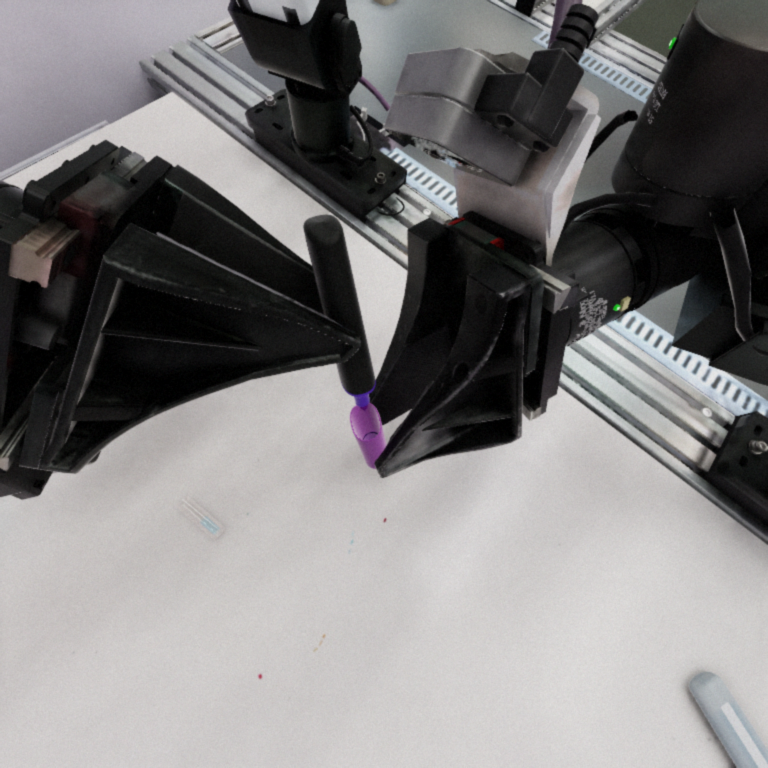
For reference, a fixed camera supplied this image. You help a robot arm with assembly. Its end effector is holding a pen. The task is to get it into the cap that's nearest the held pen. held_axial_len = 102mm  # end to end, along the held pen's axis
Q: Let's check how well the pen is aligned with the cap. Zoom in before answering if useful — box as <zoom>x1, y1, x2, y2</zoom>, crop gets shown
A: <zoom>300, 350, 420, 470</zoom>
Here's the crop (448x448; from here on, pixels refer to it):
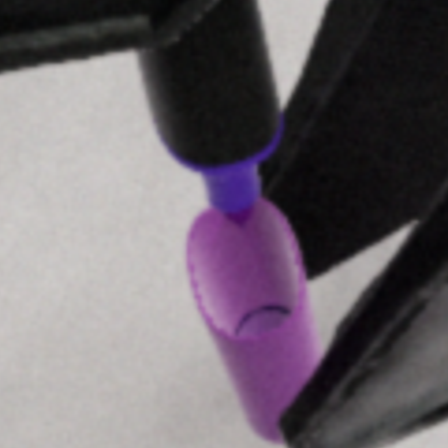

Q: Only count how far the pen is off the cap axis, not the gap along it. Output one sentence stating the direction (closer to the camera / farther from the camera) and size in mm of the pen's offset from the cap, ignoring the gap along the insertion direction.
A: The pen is 8 mm farther from the camera.

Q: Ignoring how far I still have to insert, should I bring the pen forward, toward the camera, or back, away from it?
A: I should bring it forward.

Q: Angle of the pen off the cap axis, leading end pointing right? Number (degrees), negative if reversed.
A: -3.0

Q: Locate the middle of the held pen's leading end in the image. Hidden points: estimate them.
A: x=240, y=221

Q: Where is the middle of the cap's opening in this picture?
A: x=243, y=264

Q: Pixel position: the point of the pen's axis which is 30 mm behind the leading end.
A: x=207, y=78

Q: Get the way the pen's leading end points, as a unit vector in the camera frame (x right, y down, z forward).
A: [0.10, 0.68, 0.72]

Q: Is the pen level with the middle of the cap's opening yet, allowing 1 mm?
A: Yes

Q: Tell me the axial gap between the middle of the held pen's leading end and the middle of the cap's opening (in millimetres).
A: 0 mm

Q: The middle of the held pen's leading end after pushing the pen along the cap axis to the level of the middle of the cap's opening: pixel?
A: x=240, y=222

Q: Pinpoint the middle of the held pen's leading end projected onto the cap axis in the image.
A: x=243, y=263
